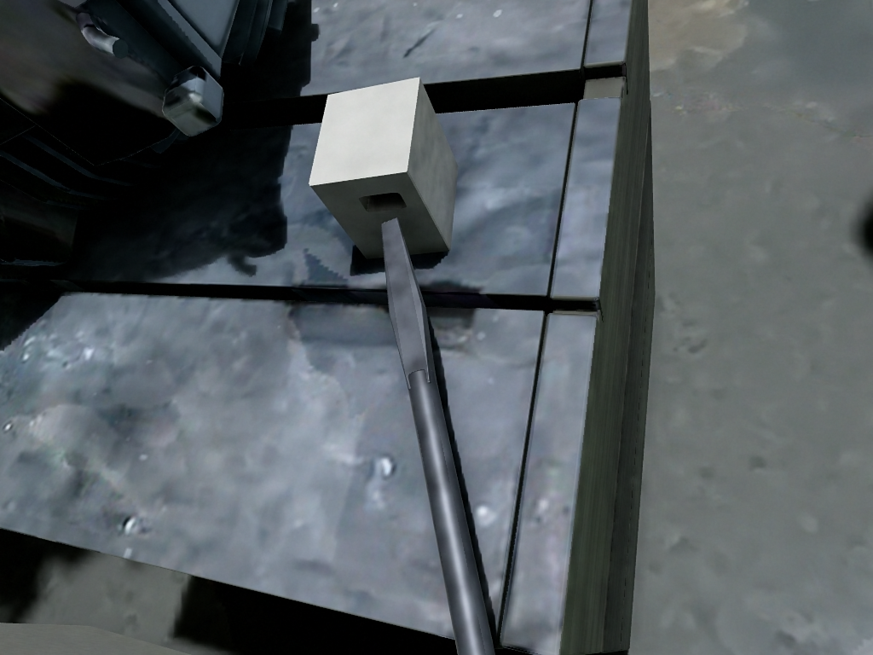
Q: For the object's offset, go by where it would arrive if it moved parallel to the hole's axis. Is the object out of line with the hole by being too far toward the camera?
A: No
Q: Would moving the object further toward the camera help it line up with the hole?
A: Yes
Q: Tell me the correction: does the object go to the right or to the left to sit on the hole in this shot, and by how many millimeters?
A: To the left, 3 millimeters
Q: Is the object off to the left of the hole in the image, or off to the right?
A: It's off to the right.
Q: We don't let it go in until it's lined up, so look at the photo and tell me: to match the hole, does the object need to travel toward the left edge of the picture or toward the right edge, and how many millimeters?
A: Toward the left edge, 3 mm
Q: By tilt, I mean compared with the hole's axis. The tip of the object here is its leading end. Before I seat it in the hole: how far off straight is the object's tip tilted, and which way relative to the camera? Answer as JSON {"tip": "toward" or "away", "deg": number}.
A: {"tip": "away", "deg": 8}
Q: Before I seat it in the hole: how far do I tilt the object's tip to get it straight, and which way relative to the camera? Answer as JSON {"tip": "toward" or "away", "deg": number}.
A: {"tip": "toward", "deg": 8}
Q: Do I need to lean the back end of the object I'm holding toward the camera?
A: No.
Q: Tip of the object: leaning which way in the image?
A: Left
